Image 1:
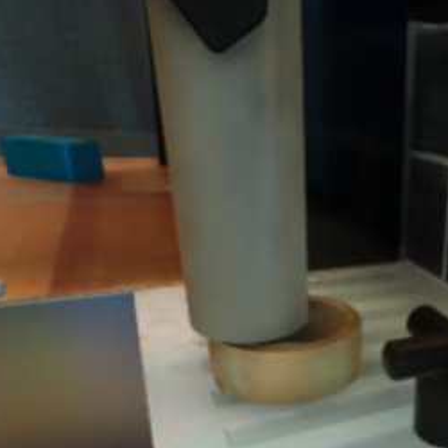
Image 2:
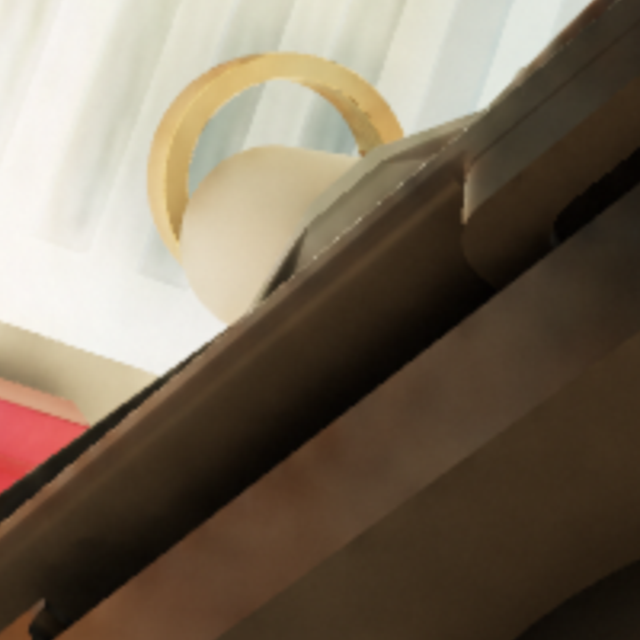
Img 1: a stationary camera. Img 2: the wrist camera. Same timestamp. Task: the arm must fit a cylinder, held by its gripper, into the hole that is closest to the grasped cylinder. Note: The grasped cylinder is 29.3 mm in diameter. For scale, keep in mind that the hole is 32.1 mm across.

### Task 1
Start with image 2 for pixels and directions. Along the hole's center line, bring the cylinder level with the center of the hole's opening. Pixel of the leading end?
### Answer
(269, 238)

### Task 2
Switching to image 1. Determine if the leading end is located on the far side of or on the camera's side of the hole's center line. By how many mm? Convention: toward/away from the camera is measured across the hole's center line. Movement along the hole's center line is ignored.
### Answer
camera's side, 1.8 mm

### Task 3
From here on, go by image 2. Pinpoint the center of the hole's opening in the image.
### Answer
(290, 182)

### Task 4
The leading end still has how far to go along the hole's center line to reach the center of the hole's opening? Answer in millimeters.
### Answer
1.4 mm

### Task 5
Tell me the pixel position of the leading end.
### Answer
(271, 239)

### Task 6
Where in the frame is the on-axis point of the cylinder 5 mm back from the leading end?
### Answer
(280, 243)

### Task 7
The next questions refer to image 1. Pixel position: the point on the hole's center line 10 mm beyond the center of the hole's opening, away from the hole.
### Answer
(284, 284)

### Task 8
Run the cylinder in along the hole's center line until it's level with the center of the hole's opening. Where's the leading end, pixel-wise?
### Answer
(251, 324)

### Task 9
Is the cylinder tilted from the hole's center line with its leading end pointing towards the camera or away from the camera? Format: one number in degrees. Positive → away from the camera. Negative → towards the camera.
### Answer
1

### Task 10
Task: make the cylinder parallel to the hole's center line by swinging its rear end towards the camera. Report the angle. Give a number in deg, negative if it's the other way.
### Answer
-1

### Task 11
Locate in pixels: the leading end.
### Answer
(251, 319)

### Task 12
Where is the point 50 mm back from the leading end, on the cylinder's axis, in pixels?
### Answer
(235, 113)

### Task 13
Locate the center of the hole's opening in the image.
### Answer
(286, 319)

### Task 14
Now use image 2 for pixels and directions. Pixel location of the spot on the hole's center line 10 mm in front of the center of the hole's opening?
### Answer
(308, 187)

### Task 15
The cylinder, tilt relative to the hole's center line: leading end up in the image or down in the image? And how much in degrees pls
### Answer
down, 1°
